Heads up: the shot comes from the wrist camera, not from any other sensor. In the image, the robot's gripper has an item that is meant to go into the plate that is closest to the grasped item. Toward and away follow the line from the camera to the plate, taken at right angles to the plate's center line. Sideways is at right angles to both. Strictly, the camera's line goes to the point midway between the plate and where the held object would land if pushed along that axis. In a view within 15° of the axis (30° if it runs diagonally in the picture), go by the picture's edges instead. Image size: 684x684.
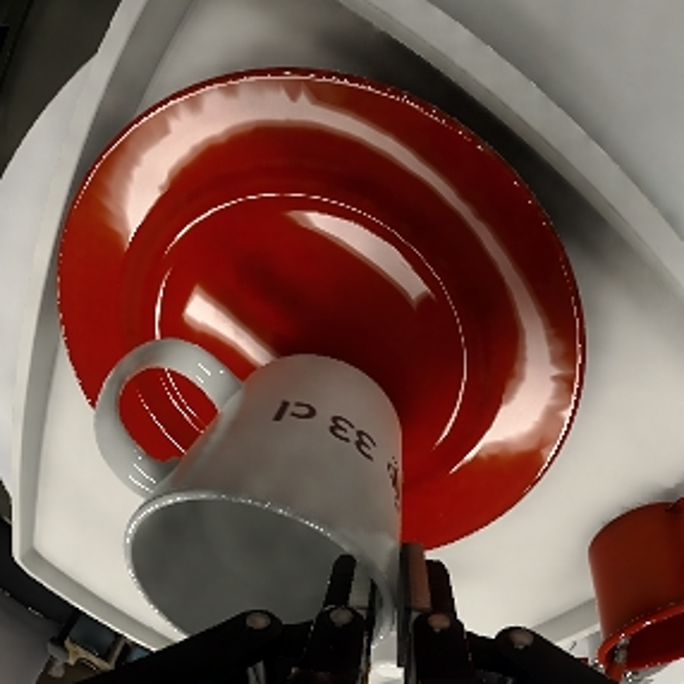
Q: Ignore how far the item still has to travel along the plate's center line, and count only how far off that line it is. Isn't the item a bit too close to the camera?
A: No
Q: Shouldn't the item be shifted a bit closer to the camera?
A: Yes
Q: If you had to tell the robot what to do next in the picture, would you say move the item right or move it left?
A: I'd say move it left.
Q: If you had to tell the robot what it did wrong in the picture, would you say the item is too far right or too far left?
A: I'd say it's too far right.
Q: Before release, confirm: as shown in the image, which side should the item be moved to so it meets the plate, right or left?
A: Left
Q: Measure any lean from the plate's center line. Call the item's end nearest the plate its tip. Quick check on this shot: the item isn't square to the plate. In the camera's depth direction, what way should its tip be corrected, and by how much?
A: Toward the camera, 11°
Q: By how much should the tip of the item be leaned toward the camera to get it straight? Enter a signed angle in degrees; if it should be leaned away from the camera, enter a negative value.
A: 11°
